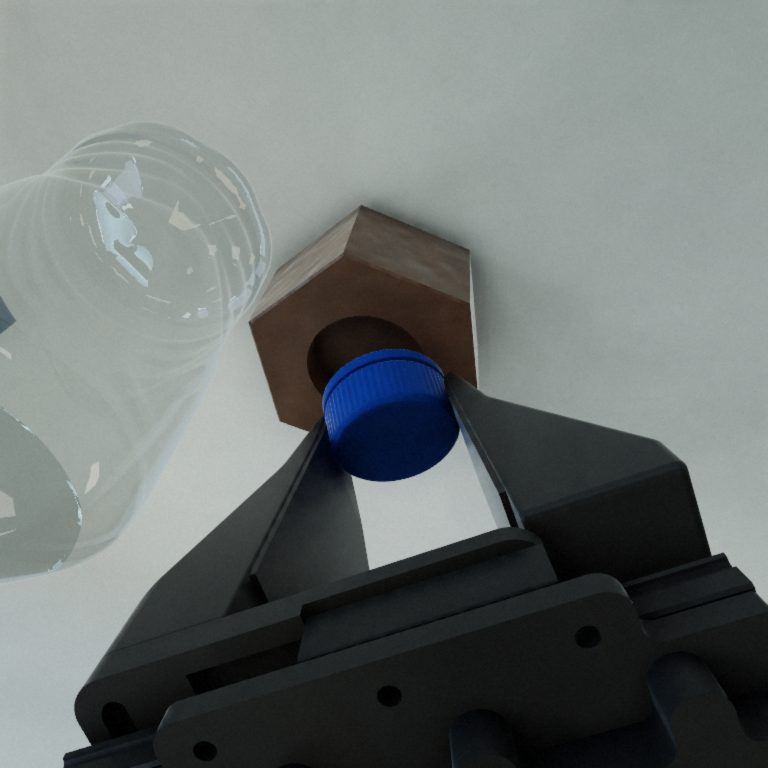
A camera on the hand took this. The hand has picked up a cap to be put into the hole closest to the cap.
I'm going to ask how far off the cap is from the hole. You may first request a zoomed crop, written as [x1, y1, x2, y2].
[290, 230, 600, 540]
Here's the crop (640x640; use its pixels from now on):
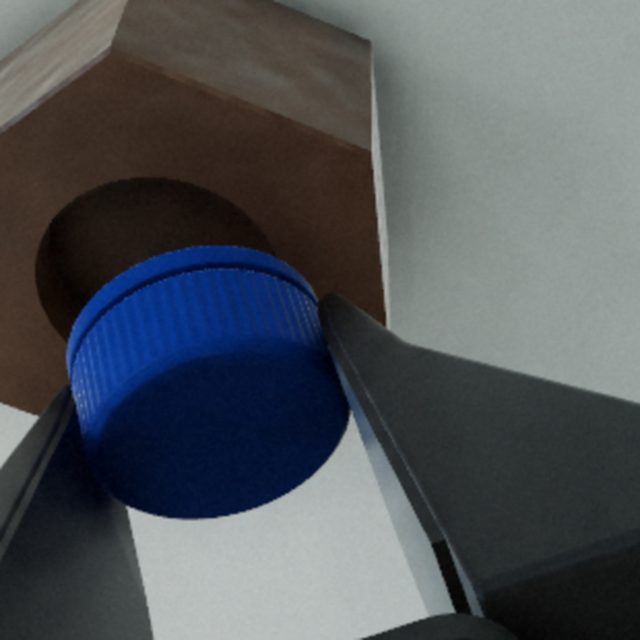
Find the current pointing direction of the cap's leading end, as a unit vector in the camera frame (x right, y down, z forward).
[-0.19, -0.69, 0.70]
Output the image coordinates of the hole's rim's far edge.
[140, 380]
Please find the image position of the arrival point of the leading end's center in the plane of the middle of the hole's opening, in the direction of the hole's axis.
[205, 282]
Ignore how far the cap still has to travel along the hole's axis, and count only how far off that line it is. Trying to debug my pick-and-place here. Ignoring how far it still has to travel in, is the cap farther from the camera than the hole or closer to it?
Closer
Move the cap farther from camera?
Yes
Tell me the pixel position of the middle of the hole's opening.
[157, 286]
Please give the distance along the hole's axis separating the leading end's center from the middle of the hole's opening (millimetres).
12.7
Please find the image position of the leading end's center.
[195, 342]
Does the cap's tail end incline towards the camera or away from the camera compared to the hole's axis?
Away
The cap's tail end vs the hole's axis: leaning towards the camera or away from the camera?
Away
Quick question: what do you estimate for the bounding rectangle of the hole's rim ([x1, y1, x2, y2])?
[35, 178, 281, 383]
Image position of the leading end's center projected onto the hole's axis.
[144, 346]
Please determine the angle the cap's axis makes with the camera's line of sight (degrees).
46
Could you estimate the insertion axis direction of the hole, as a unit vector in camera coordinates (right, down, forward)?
[0.11, -0.58, 0.81]
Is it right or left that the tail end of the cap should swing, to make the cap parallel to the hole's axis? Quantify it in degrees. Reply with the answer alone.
18 deg left
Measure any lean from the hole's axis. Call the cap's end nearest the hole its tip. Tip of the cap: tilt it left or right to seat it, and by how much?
Right by 18°
